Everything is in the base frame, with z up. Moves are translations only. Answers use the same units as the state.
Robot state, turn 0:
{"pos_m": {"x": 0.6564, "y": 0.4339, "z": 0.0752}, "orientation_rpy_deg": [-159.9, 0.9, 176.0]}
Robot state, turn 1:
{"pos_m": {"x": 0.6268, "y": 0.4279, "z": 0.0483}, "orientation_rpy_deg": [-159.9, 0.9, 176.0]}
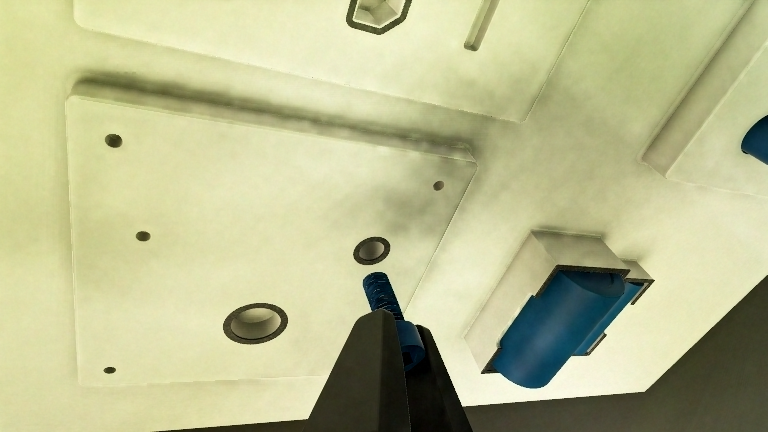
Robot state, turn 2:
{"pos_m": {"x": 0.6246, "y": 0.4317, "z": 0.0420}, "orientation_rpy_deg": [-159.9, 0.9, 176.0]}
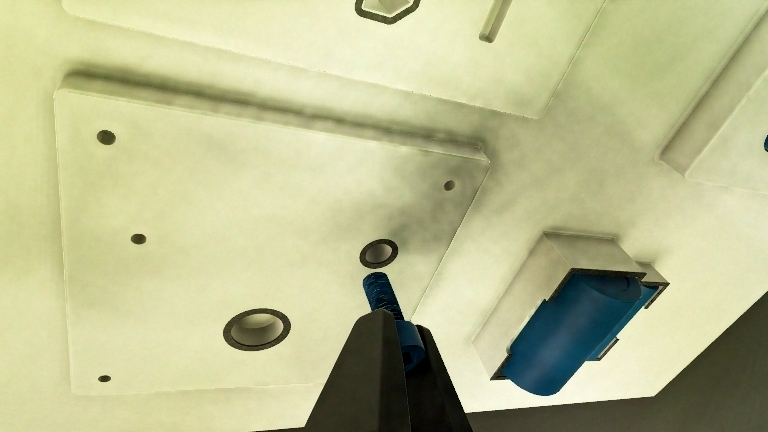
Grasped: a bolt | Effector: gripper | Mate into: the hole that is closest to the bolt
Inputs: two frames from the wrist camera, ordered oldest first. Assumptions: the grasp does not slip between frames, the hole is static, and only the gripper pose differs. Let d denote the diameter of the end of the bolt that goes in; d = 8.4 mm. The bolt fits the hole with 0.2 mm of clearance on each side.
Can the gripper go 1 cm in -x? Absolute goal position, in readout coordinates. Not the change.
{"x": 0.6146, "y": 0.4317, "z": 0.0420}
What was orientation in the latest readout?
[-159.9, 0.9, 176.0]
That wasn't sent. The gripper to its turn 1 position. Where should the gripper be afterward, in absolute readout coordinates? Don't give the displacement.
{"x": 0.6268, "y": 0.4279, "z": 0.0483}
